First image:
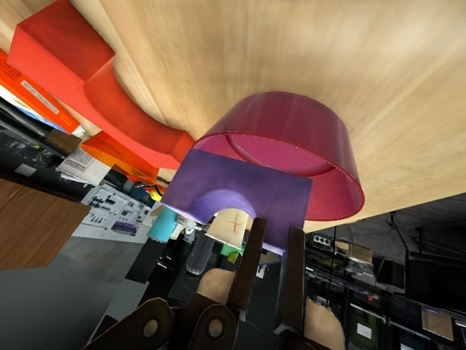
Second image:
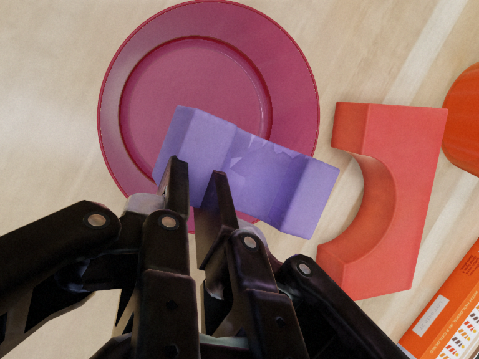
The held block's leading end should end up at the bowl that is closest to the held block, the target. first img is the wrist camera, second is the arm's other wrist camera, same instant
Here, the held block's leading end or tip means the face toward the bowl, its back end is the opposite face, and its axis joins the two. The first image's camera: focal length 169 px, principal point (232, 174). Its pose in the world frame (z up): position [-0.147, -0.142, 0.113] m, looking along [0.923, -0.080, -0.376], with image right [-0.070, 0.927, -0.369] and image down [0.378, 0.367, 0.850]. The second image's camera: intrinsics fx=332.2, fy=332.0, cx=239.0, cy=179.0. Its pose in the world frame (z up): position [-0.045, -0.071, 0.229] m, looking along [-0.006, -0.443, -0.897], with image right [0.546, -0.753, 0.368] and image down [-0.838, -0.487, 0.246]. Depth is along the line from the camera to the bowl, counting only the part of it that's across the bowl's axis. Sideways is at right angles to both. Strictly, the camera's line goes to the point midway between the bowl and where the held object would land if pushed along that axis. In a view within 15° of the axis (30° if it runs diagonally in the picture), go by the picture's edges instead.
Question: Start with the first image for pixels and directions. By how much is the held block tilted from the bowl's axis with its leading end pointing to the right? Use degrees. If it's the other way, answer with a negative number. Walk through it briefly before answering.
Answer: Leading end at (247, 175)
30 mm back along its center line: (231, 217)
If it were straight, that would be at (230, 217)
The difference has a component of 0.8 px to the right
At about 1.65 px/mm, that's 0.8 / 1.65 = 0.5 mm
Its back end leans asin(0.5 / 30) = 1° that way, so its leading end points to the left
=> -1

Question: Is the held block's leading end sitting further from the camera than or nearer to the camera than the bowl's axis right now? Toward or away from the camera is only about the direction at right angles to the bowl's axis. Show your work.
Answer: The first image: leading end at (247, 175), bowl at (263, 188)
The second image: leading end at (230, 164), bowl at (222, 127)
Let g be the gap along the axis, d the offset away from the first image's camera, and s the offset to the right in the first image
s ≈ -14.1 mm
In the first image it looks -5.0 mm out along the axis: 0.93 g + 0.37 d + 0.02 s = -5.0
In the second image it looks 17.6 mm across the axis (down is positive): -0.98 d - 0.22 s = 17.6
Solving: g = 0.8 mm, d = -14.8 mm
=> Nearer

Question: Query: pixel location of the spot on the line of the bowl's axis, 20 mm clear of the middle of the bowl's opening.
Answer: (255, 213)

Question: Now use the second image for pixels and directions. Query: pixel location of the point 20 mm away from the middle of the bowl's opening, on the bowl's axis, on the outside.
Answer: (236, 131)

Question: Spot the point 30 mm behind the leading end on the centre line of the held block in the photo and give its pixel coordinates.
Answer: (252, 178)

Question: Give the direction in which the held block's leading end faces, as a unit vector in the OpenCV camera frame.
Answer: [-0.35, -0.24, 0.90]

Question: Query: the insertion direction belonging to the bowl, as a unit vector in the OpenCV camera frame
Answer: [-0.37, -0.25, 0.90]

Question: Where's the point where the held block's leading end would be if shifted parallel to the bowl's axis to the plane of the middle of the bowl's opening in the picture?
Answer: (230, 164)

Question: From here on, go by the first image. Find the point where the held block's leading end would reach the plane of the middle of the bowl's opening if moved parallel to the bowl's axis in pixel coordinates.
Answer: (247, 174)

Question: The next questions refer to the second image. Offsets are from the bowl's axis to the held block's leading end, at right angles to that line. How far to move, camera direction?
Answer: 12.7 mm toward the camera.
